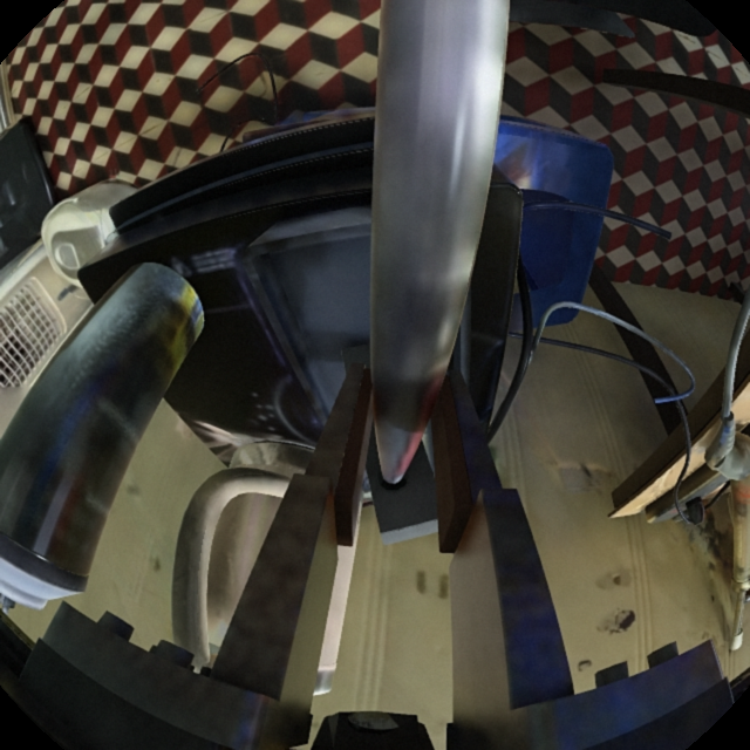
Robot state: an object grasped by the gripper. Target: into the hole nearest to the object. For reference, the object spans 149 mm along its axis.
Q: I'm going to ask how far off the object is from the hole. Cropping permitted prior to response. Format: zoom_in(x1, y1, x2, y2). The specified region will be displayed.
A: zoom_in(340, 430, 460, 550)
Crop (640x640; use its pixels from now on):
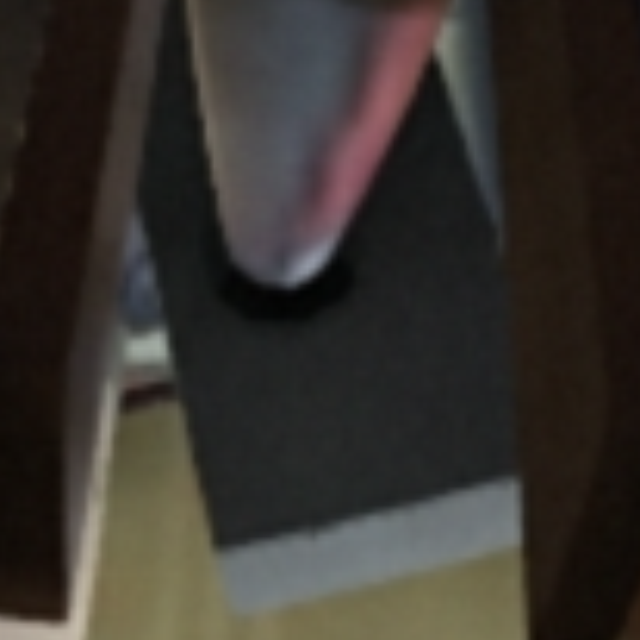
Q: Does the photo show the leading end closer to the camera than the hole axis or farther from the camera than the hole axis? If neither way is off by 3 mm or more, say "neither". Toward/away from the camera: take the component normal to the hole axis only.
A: neither
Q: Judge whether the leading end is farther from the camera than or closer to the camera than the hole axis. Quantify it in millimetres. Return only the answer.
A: closer, 0.5 mm
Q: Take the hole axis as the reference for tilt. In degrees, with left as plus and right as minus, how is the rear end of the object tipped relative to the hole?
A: -7.1°
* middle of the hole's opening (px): [282, 245]
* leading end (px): [279, 234]
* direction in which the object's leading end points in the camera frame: [-0.03, 0.69, 0.73]
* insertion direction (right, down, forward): [0.10, 0.67, 0.74]
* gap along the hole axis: 3.0 mm
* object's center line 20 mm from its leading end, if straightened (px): [261, 94]
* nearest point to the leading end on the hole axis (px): [279, 228]
